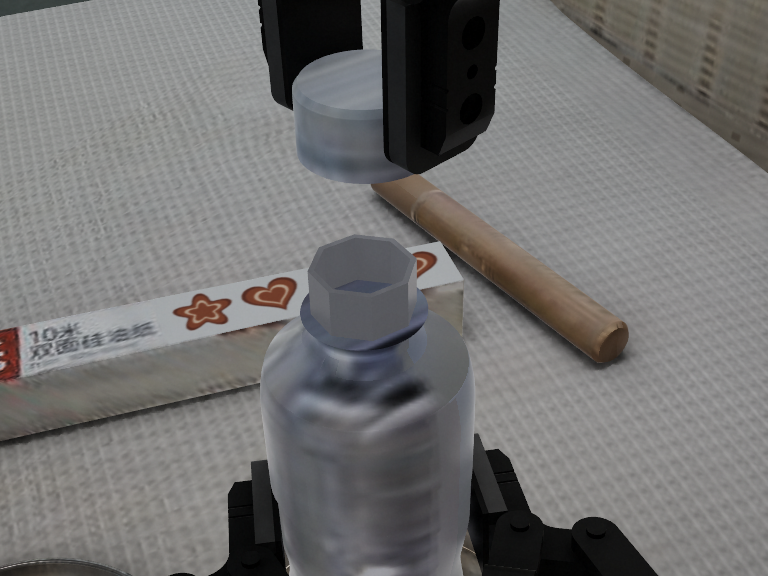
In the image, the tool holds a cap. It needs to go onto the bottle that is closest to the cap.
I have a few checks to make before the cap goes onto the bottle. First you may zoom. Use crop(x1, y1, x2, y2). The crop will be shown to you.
crop(170, 0, 560, 390)
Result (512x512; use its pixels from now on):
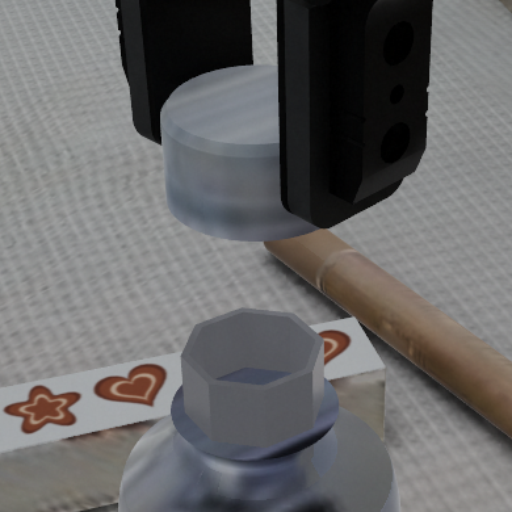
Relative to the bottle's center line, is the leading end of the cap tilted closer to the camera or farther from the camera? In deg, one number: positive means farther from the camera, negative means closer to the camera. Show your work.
If it were straight, the cap would be seen about 60° from end-on
It's seen about 61° from end-on
Its upper end leans 61 - 60 = 1° farther from the camera, so its leading end points closer to the camera
So: -1
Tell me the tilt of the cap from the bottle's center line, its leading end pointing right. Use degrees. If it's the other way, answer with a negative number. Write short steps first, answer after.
Leading end at [259, 193]
10 mm back along its center line: [257, 139]
If it were straight, that would be at [257, 140]
The difference has a component of 0.1 px right
At about 6.1 px/mm, that's 0.1 / 6.1 = 0.0 mm
Its upper end leans asin(0.0 / 10) = 0° that way
So: 0
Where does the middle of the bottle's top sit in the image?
[252, 347]
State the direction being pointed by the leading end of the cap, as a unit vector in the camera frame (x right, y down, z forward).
[0.02, 0.81, 0.59]
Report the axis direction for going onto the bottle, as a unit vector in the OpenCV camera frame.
[0.02, 0.80, 0.61]
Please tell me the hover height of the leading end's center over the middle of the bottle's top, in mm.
31.3 mm
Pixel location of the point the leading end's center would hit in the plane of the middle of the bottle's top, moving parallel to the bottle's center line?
[264, 344]
